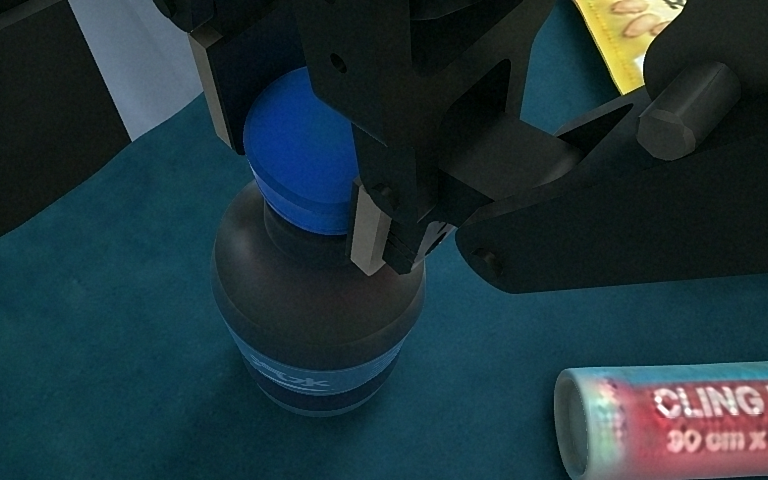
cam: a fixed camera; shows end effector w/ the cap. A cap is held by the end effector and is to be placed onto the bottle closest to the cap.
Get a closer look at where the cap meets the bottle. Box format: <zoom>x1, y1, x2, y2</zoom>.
<zoom>230, 40, 480, 290</zoom>
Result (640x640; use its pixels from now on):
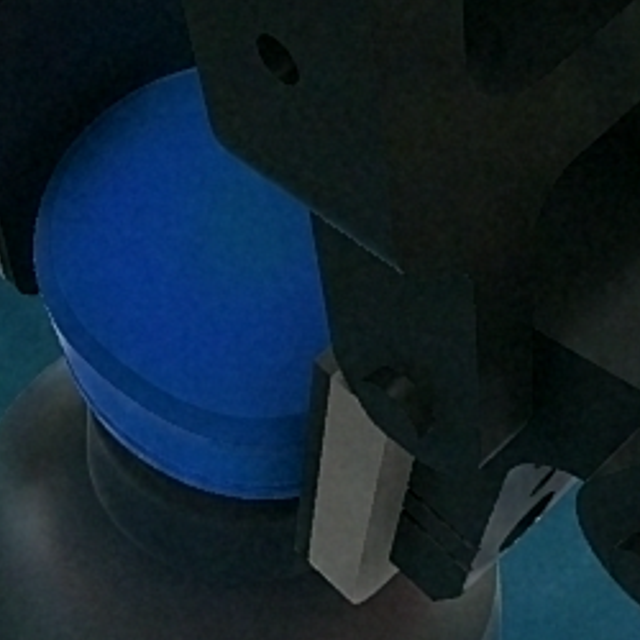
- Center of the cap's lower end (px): [257, 315]
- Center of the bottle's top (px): [245, 368]
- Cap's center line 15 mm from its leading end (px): [239, 233]
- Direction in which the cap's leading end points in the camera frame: [0.01, 0.31, 0.95]
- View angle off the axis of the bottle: 30°
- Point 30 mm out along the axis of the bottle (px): [250, 155]
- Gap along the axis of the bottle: 5.2 mm
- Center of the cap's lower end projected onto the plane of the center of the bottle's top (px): [256, 347]
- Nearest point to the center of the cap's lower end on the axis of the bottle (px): [245, 337]
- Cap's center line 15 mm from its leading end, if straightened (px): [261, 211]
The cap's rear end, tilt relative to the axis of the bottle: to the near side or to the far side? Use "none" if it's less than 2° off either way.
Near side
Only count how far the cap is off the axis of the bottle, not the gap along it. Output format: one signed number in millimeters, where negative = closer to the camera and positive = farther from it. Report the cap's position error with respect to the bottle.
2.2
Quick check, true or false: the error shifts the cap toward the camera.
False
